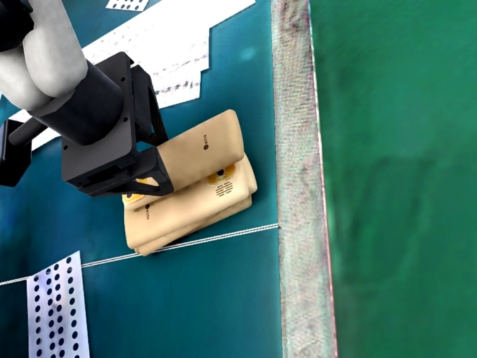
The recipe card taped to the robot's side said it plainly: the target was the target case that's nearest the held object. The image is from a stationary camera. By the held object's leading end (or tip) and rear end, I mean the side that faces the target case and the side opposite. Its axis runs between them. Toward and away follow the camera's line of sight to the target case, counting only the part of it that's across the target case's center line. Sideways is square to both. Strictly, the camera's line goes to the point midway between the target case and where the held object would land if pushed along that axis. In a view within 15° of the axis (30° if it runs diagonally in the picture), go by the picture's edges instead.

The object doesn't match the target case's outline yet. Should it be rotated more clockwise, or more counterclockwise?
It should be rotated more counterclockwise.
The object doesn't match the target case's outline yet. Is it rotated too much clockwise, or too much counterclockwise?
It's rotated too much clockwise.
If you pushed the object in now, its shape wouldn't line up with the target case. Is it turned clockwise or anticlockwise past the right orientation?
It's turned clockwise past it.
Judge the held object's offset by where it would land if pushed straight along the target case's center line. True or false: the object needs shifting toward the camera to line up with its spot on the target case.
True
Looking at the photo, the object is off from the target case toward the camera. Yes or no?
No
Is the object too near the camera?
No
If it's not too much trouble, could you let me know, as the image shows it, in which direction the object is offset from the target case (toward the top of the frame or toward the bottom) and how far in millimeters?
Toward the top of the frame, 27.1 mm
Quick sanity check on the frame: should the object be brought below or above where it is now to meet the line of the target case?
Below
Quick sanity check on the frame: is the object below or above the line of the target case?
Above
